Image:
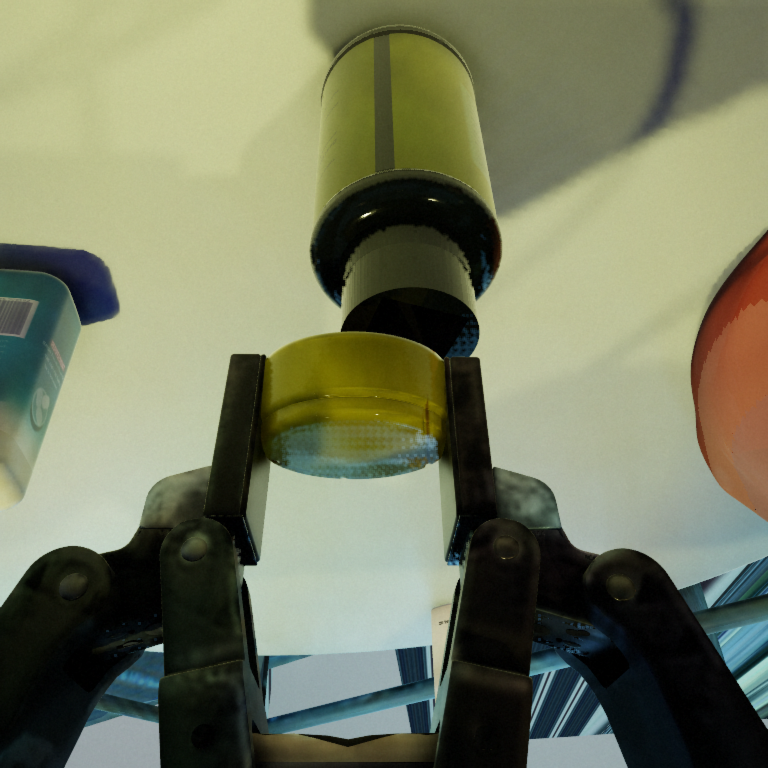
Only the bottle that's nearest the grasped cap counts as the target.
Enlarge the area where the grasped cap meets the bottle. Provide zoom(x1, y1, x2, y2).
zoom(160, 210, 540, 590)
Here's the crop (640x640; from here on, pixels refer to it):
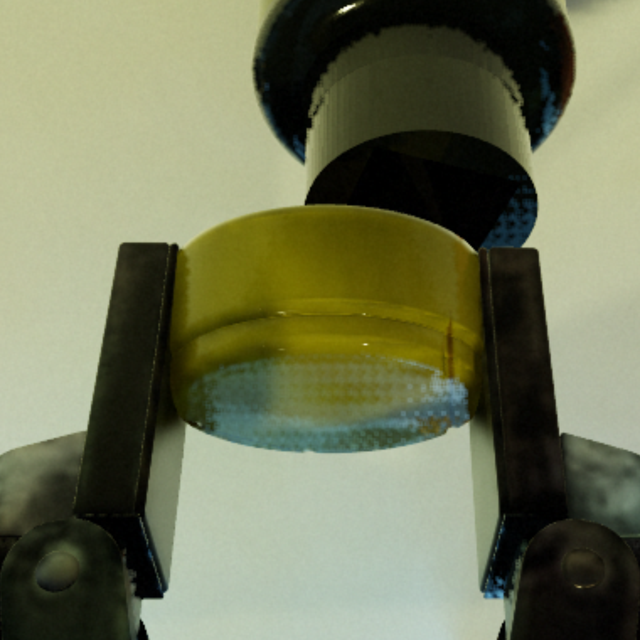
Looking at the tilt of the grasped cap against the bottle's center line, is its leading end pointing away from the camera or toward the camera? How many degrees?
Toward, 13°
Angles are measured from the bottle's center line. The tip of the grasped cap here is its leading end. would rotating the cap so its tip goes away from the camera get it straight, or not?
yes
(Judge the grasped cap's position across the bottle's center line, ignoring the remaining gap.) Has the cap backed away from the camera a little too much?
No
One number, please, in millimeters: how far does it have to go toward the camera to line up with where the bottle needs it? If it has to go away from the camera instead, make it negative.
-5 mm
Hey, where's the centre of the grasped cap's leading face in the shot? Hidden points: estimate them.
(328, 281)
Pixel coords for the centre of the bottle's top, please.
(420, 215)
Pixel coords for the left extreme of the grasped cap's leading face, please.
(172, 283)
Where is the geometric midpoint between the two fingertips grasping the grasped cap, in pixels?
(329, 286)
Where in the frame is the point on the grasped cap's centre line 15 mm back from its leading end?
(327, 391)
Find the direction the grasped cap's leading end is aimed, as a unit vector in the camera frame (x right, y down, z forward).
[-0.01, -0.91, 0.42]
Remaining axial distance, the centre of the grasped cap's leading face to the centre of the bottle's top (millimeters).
15 mm
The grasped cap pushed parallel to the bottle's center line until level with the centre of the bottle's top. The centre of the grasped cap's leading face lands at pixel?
(329, 193)
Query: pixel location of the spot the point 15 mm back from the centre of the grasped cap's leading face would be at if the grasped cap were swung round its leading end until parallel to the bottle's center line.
(326, 378)
